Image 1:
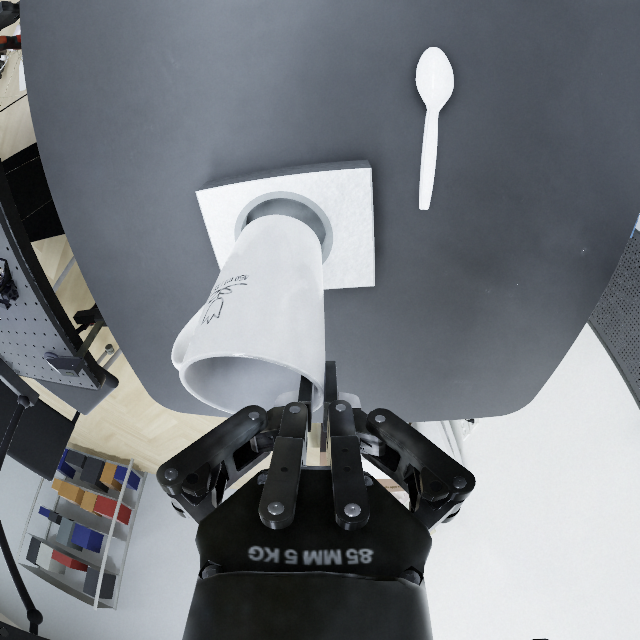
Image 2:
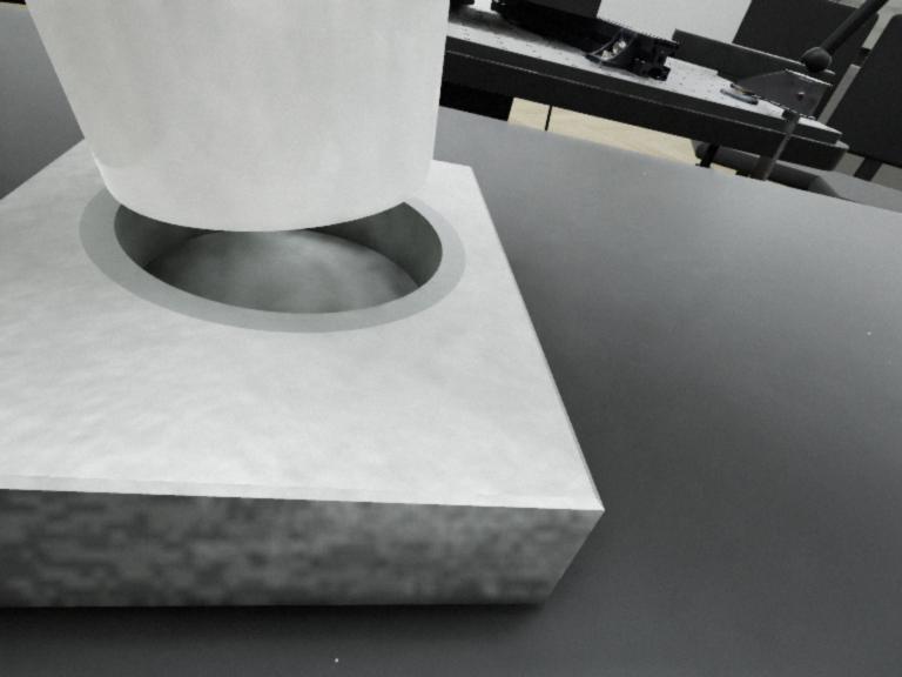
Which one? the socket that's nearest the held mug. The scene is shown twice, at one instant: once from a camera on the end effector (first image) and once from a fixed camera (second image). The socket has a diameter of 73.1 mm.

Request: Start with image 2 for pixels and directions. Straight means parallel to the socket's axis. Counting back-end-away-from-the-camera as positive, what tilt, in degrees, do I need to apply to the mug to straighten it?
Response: -3 degrees
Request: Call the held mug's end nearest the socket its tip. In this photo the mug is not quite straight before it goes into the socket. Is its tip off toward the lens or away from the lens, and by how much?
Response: Toward the lens, 3°
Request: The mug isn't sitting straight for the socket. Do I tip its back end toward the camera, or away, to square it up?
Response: Toward
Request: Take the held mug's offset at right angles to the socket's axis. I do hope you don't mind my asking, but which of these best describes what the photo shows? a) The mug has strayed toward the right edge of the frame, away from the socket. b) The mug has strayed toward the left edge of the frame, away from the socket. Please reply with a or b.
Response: b
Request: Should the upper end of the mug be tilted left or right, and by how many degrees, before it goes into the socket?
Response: Right, 9 degrees
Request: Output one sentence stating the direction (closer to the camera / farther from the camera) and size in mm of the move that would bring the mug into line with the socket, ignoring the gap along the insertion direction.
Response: Move it 2.3 mm closer to the camera.
